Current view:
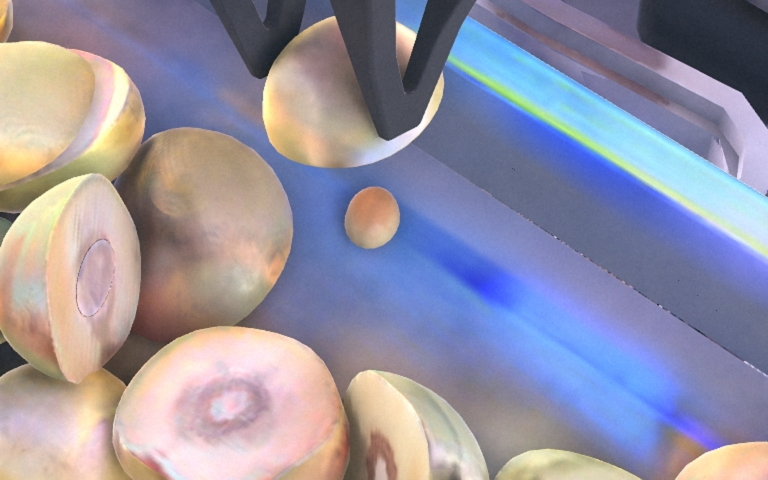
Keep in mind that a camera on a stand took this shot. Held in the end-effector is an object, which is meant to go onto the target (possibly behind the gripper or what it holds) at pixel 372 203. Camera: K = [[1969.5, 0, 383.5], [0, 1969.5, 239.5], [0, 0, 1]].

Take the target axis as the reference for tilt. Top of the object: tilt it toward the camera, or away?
Toward
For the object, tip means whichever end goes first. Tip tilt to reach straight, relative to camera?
6.1° away from the camera.
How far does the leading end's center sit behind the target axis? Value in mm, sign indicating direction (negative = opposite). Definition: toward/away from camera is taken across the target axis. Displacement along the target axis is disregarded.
-1.8
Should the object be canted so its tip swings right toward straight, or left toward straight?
Left
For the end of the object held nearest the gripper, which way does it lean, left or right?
left
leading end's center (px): (354,102)
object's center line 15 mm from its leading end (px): (341,67)
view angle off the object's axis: 48.1°
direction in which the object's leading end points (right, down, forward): [0.24, 0.65, 0.72]
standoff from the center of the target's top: 52.3 mm
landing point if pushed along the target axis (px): (357,208)
